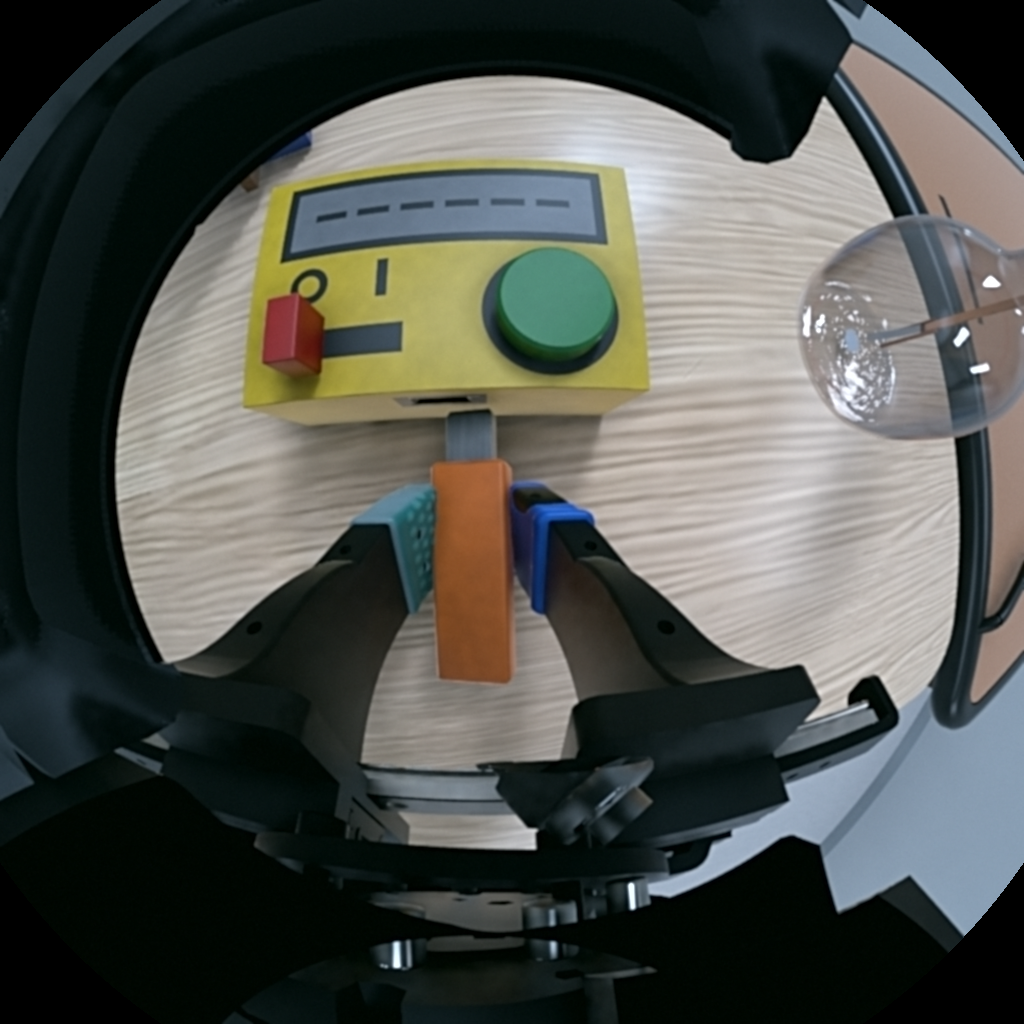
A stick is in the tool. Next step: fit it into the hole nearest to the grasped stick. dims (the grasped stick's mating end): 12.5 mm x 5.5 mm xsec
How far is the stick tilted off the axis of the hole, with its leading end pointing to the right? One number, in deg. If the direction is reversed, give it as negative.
1.1
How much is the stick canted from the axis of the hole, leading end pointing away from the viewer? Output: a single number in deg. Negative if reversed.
7.2
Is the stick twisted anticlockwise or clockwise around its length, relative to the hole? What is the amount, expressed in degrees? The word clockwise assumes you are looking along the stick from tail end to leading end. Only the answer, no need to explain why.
anticlockwise, 13.7°
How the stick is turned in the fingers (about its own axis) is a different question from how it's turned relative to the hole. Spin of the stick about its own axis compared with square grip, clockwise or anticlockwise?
anticlockwise
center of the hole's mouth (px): (441,400)
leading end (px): (471,411)
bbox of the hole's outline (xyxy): [412, 396, 469, 404]
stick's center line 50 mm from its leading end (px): (474,599)
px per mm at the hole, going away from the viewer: 0.7
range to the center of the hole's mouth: 11.5 cm
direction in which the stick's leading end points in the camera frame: [-0.02, -1.00, 0.04]
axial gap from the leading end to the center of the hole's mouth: 3 mm
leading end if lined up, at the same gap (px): (441,411)
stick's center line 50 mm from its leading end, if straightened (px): (476,594)
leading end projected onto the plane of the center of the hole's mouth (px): (470,400)
